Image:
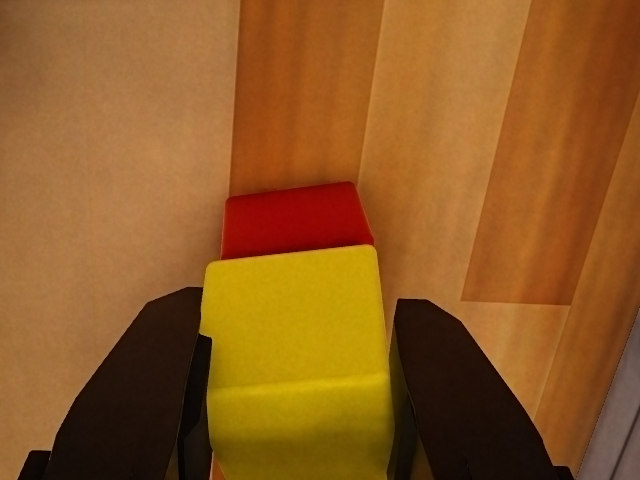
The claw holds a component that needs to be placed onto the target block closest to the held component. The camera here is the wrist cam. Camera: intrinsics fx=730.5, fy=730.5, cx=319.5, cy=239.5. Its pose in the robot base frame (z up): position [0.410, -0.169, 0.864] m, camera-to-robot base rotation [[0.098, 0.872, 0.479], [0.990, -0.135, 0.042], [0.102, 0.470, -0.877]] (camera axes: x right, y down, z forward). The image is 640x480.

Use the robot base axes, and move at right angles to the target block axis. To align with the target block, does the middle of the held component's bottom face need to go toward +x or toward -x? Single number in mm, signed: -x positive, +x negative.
-6.1
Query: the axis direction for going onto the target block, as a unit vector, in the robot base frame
[0.00, 0.00, -1.00]
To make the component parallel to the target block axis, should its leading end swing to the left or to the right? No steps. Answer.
left
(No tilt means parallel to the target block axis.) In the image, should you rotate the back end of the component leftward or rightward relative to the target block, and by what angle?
Rightward, 6.3°
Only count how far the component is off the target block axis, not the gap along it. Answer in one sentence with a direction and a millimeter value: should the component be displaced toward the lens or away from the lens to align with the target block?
It should be displaced 6.1 mm away from the lens.
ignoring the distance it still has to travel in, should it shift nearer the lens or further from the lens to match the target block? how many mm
further from the lens, 6.1 mm
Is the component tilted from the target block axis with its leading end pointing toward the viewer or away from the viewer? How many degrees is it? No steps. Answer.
toward, 14.1°
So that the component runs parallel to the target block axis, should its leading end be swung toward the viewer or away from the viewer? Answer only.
away
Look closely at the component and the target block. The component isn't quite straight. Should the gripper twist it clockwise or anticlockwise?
clockwise
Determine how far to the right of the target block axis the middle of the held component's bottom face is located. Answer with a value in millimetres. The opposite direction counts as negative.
-0.5
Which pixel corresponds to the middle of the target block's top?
[305, 312]
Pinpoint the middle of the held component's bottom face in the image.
[302, 305]
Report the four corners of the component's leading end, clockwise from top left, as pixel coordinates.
[205, 258], [375, 240], [387, 346], [240, 361]
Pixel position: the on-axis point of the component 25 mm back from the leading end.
[302, 419]
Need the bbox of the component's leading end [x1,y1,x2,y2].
[205, 240, 387, 361]
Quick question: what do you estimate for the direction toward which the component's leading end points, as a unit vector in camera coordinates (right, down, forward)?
[-0.02, -0.68, 0.73]
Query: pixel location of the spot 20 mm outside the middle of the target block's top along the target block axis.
[315, 375]
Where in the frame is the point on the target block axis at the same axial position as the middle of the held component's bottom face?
[308, 331]
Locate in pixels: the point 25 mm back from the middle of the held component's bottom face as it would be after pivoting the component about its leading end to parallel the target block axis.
[315, 392]
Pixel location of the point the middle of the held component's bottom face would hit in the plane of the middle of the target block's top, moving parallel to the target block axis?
[299, 286]
